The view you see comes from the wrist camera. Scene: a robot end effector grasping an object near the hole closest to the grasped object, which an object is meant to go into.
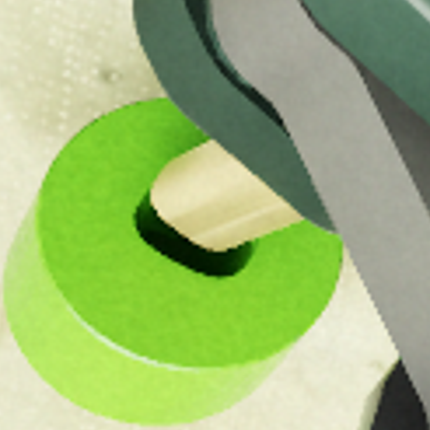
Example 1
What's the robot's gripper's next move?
Swing the object's rear end 14.6° left and 10.0° farther from the camera, pivoting on its leading end. Move the object 2 mm right and 2 mm closer to the camera. Then slide it straight in.

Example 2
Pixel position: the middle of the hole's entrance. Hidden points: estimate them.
[198, 226]

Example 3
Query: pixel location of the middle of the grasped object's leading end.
[202, 203]

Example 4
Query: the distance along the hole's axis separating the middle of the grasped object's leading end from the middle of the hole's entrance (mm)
5 mm

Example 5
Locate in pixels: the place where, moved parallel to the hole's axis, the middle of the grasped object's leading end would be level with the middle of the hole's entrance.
[194, 215]

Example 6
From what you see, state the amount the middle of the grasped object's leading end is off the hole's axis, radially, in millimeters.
3 mm
